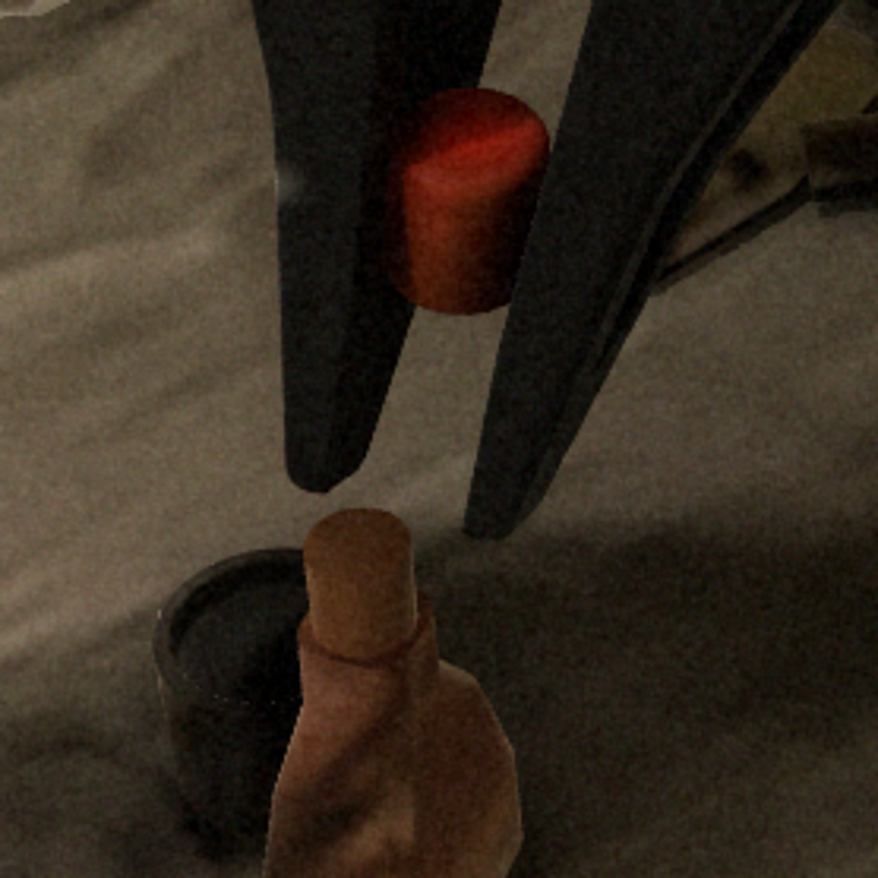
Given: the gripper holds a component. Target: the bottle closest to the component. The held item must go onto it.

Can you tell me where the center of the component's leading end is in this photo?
[461, 263]

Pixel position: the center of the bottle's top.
[356, 544]

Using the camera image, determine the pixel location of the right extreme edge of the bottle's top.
[411, 538]

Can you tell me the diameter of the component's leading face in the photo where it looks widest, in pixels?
162 px

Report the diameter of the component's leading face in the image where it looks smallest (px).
117 px

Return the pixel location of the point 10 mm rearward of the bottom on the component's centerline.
[468, 169]

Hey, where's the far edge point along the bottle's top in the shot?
[354, 507]

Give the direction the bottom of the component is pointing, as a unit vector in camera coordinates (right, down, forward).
[0.11, 0.50, 0.86]

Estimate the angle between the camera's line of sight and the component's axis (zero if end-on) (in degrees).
44°

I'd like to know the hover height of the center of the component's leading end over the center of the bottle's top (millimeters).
28 mm

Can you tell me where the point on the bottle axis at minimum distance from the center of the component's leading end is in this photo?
[330, 286]

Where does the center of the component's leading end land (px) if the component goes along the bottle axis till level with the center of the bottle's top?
[477, 525]

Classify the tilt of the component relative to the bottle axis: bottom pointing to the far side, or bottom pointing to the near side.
far side
